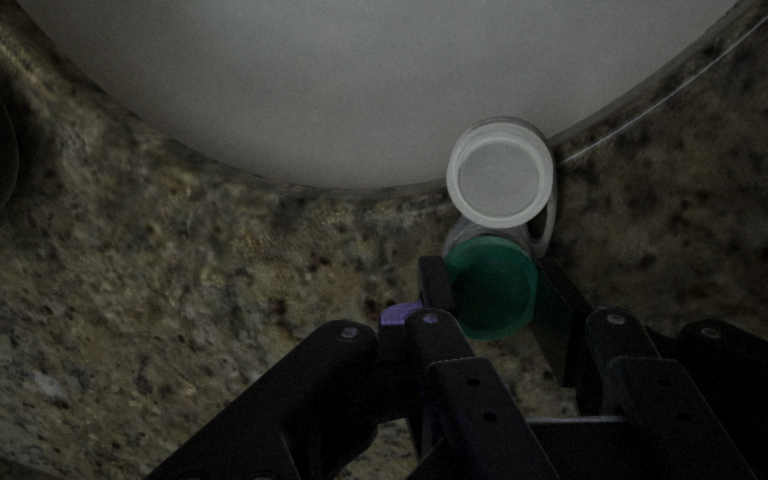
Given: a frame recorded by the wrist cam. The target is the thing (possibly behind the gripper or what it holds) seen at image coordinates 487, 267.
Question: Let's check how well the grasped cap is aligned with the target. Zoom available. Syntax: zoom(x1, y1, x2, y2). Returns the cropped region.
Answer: zoom(390, 190, 580, 380)
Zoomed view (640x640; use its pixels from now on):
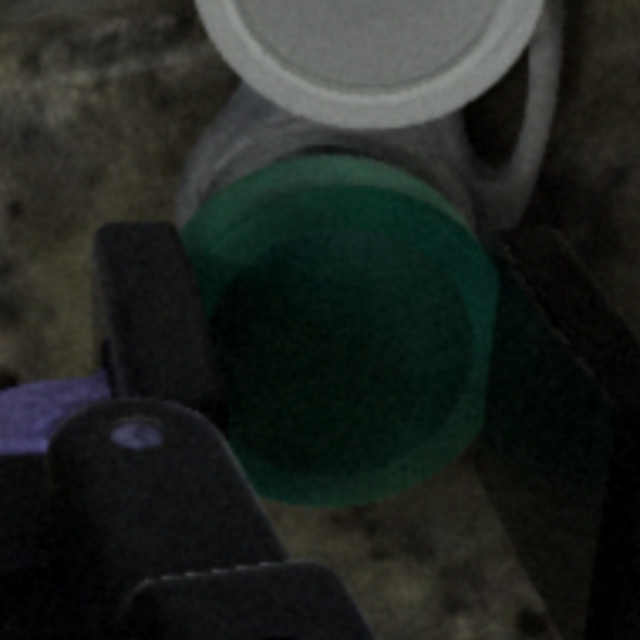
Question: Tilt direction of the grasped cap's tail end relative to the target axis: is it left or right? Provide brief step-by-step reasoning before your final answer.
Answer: Leading end at [318, 313]
10 mm back along its center line: [339, 360]
If it were straight, that would be at [303, 372]
The difference has a component of 31.5 px right
At about 11.81 px/mm, that's 31.5 / 11.81 = 2.7 mm
Its tail end leans asin(2.7 / 10) = 16° that way, so its leading end points left
Answer: right
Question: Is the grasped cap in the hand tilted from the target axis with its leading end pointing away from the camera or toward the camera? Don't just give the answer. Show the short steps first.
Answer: Leading end at [318, 313]
10 mm back along its center line: [339, 360]
If it were straight, that would be at [303, 372]
The difference has a component of 17.4 px toward the camera
At about 9.66 px/mm, that's 17.4 / 9.66 = 1.8 mm
Its tail end leans asin(1.8 / 10) = 10° that way, so its leading end points away from the camera
Answer: away
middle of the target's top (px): [327, 260]
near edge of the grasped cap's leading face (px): [349, 154]
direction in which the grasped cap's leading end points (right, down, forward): [-0.01, -0.33, 0.94]
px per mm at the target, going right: 10.6
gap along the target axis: 10.3 mm
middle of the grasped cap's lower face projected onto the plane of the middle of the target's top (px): [332, 257]
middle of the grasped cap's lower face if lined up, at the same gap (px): [313, 316]
